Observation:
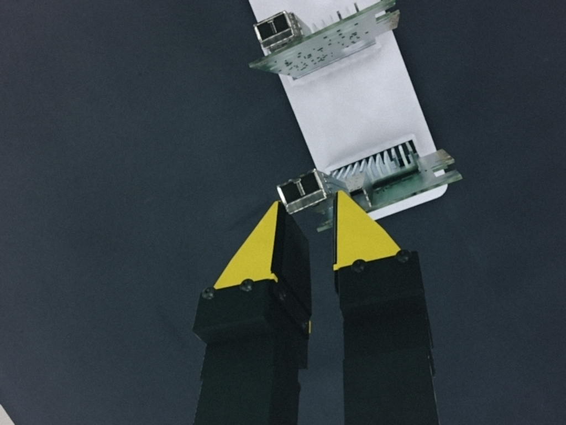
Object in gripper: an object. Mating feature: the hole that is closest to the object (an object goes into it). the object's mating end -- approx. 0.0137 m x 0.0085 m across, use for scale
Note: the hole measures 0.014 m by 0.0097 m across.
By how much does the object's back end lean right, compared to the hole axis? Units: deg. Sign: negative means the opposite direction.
-6
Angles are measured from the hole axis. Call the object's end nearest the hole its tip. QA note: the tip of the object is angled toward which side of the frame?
Right
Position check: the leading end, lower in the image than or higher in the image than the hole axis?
higher
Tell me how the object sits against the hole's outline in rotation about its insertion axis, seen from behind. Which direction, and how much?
Counterclockwise, 3 degrees
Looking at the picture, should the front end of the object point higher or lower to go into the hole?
higher
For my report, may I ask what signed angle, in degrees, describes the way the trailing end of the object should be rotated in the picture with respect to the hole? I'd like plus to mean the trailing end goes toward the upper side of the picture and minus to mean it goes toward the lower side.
-13°
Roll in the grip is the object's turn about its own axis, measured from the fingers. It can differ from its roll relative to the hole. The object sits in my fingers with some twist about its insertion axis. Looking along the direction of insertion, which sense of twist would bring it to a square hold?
Clockwise
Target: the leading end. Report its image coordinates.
(334, 198)
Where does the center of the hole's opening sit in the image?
(350, 204)
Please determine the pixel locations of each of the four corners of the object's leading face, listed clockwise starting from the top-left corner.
(315, 195), (345, 182), (353, 201), (323, 214)
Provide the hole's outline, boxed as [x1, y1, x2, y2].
[330, 187, 370, 220]
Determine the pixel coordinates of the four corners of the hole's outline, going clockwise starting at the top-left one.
(330, 199), (361, 187), (370, 208), (339, 220)
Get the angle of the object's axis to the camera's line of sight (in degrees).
11
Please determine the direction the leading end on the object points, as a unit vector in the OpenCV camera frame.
[0.28, 0.02, 0.96]
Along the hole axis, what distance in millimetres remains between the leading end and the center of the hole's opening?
Can't tell exactly when looking along the axis: probably 0 to 10 mm. A look from the side would help.
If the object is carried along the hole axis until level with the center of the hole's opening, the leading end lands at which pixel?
(335, 196)
